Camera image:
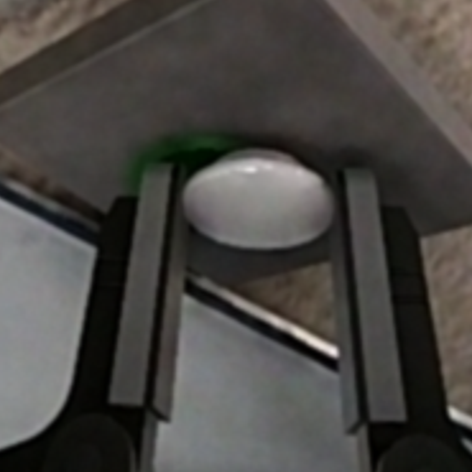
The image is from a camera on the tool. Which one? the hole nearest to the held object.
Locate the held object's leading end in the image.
[258, 177]
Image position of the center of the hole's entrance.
[216, 190]
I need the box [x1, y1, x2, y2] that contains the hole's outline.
[145, 148, 287, 226]
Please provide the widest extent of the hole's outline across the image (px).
143 px
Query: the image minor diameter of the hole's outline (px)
76 px
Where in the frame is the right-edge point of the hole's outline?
[287, 197]
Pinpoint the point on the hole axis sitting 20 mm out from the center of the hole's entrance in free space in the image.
[206, 287]
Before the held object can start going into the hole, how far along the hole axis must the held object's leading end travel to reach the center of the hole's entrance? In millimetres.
2.9 mm
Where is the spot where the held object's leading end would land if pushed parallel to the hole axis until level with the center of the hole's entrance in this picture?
[259, 164]
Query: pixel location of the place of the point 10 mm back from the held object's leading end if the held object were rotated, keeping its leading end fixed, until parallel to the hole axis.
[256, 225]
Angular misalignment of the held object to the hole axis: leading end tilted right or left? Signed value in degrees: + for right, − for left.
-2
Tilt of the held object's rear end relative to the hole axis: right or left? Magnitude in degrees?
Right, 2°
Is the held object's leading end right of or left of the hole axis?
Right
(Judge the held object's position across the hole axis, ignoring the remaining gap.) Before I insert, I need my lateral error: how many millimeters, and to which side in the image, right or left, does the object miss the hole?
8.5 mm, right
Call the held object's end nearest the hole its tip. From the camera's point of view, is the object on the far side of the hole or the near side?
The near side
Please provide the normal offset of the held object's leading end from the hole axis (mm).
14.3 mm
